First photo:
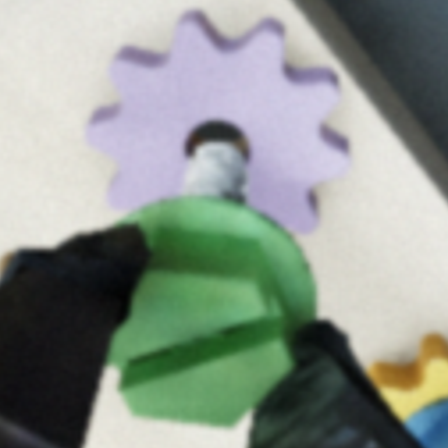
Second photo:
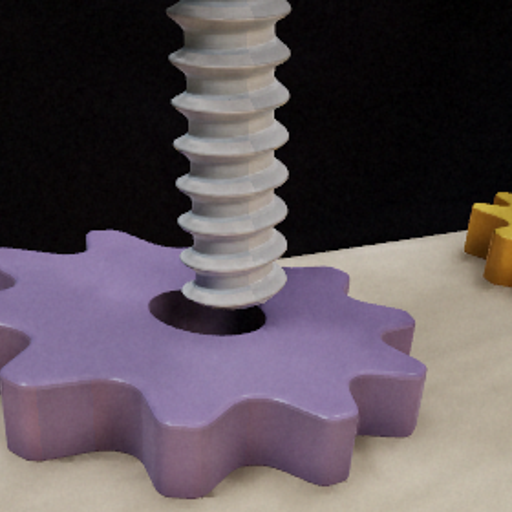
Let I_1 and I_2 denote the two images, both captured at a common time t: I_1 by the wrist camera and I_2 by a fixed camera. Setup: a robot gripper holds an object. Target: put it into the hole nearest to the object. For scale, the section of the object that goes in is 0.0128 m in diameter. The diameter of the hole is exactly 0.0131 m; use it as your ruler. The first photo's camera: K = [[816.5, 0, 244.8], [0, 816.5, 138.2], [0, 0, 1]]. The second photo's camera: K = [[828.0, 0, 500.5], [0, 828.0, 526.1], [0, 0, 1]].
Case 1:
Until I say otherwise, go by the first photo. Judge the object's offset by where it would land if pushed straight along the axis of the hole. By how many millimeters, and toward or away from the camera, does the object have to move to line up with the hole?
2.3 mm toward the camera.
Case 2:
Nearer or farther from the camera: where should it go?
nearer
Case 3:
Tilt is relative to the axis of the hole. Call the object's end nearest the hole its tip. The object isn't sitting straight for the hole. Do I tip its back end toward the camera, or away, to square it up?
Away
